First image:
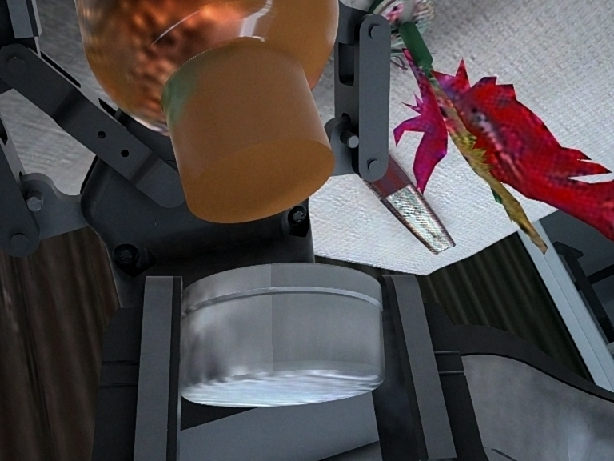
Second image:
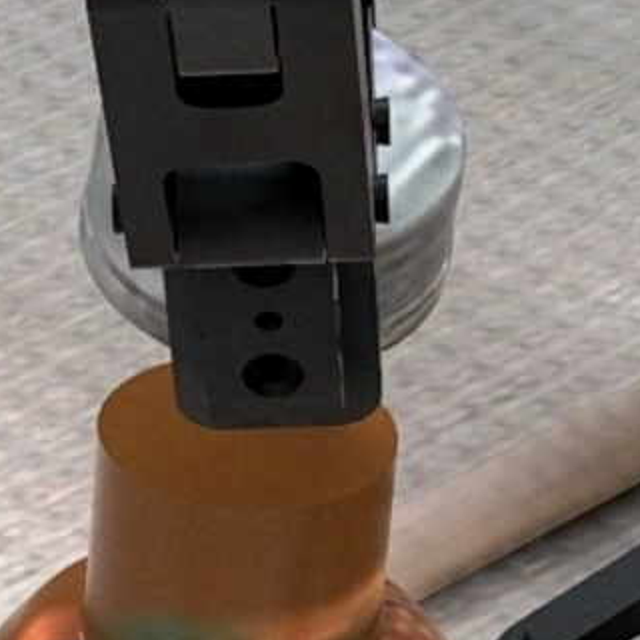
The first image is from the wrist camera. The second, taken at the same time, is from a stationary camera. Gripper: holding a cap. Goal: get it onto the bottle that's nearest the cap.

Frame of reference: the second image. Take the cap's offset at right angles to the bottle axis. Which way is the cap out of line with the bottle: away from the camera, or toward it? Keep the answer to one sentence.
It is out of line toward the camera.
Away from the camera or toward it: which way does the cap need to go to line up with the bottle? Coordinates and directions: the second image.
away
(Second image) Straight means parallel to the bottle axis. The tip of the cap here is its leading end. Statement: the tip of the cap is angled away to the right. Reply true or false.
false
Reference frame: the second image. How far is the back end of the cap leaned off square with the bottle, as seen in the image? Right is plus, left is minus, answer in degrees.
4°
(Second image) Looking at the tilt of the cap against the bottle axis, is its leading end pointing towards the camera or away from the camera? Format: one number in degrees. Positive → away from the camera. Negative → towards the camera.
14
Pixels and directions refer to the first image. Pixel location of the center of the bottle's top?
(262, 184)
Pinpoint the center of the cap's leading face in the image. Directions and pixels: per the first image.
(280, 297)
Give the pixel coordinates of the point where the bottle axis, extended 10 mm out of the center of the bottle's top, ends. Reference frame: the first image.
(276, 223)
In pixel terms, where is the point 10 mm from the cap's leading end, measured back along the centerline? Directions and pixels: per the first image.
(283, 345)
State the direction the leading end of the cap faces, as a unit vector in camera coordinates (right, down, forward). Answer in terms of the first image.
[-0.07, -0.92, 0.39]
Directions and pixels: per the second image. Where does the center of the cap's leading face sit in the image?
(263, 244)
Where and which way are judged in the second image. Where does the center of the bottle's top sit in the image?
(247, 430)
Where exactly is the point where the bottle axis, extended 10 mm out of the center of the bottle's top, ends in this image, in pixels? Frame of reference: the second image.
(252, 353)
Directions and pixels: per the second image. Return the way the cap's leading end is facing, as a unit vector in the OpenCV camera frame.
[-0.12, 0.71, 0.70]
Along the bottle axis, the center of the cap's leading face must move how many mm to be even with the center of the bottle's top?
26.1 mm
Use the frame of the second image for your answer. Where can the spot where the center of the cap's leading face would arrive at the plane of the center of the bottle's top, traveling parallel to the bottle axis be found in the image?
(250, 448)
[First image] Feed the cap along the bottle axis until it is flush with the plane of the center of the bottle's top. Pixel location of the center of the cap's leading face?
(244, 188)
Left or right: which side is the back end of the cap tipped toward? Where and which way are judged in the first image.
Left
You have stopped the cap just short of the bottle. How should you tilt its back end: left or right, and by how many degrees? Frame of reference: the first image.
Right, 15°
